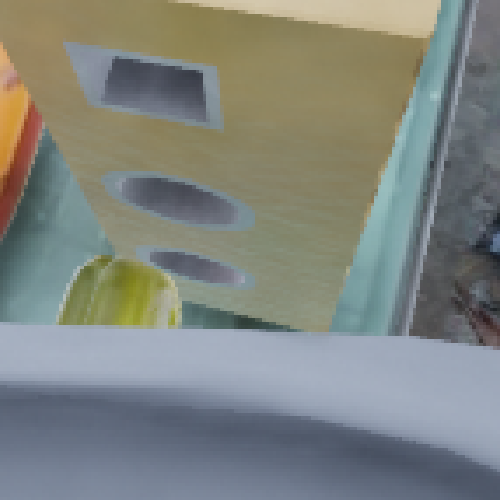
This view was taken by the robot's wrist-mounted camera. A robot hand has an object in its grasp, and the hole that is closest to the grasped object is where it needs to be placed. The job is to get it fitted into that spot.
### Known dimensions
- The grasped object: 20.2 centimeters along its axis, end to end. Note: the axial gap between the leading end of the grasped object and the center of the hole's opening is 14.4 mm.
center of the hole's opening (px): [177, 202]
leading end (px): [133, 270]
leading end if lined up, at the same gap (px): [155, 281]
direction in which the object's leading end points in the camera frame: [0.31, -0.91, 0.28]
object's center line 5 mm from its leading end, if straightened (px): [125, 299]
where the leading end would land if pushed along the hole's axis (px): [156, 189]

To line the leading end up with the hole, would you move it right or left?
right

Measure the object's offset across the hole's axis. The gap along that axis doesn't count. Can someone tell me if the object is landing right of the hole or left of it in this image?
It's landing left of it.

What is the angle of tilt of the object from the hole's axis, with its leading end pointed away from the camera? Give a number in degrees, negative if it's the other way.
3
